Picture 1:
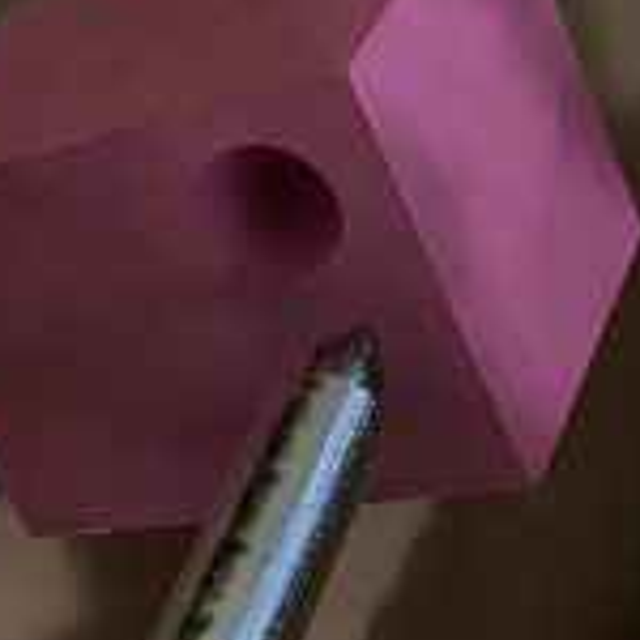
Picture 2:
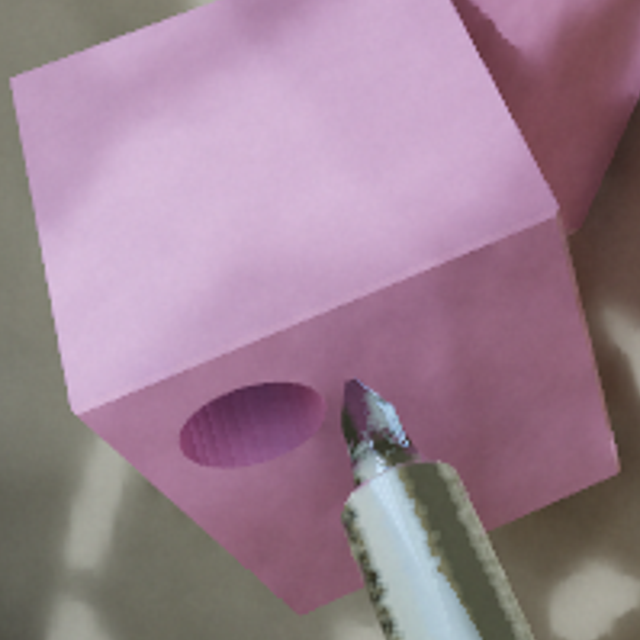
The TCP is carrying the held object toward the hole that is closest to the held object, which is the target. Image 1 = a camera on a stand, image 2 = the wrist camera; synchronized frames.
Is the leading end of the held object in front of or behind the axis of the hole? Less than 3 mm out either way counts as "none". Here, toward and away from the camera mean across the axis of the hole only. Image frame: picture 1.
none
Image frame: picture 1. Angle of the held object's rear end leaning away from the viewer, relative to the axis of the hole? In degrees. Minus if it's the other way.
2
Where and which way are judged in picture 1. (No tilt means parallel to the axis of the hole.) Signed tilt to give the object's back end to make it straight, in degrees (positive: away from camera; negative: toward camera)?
-2°
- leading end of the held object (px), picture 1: [370, 325]
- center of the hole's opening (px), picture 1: [266, 212]
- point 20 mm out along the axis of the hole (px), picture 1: [173, 358]
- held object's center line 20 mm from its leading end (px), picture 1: [292, 494]
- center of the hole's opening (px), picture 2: [254, 426]
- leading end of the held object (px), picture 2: [351, 382]
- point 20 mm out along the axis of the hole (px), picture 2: [314, 636]
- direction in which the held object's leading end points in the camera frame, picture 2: [-0.44, -0.72, 0.53]
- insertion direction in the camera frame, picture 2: [-0.39, -0.75, 0.53]
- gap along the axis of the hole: 4 mm
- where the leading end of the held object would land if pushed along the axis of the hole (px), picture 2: [338, 345]
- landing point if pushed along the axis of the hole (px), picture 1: [385, 297]
